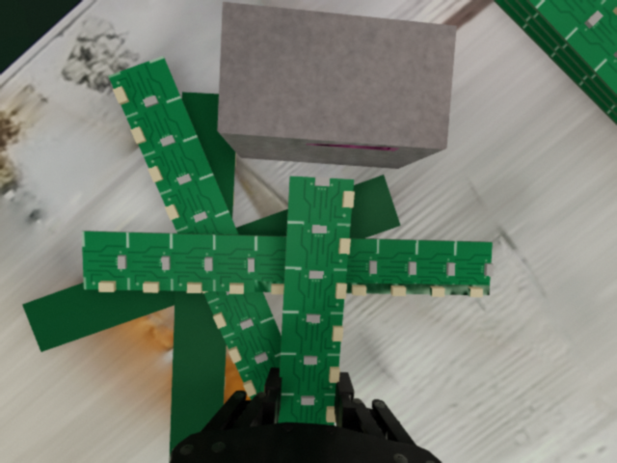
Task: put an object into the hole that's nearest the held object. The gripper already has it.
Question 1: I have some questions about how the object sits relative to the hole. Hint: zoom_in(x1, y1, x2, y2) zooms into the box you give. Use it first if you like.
zoom_in(160, 90, 520, 450)
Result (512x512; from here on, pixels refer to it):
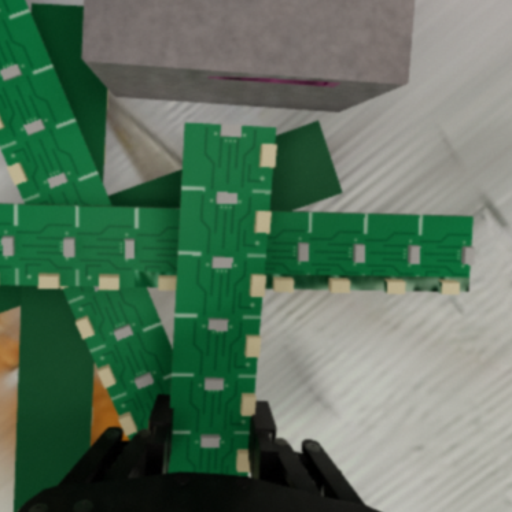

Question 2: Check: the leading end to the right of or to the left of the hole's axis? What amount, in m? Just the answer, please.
left, 0.0124 m

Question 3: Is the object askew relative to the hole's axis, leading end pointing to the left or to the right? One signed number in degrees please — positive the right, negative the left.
0

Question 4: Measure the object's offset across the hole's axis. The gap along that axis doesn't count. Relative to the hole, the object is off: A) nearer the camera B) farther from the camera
B

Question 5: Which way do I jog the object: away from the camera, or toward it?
toward

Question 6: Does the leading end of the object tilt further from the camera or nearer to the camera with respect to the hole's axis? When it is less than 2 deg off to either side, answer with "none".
nearer

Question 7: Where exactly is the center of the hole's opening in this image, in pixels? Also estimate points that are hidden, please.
x=273, y=80

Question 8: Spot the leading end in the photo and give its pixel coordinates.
x=230, y=124

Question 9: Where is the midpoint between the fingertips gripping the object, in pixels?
x=211, y=423

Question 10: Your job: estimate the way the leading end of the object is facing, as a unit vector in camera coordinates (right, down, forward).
[0.06, -0.99, -0.13]

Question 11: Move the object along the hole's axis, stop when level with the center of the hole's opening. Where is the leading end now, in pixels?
x=233, y=89
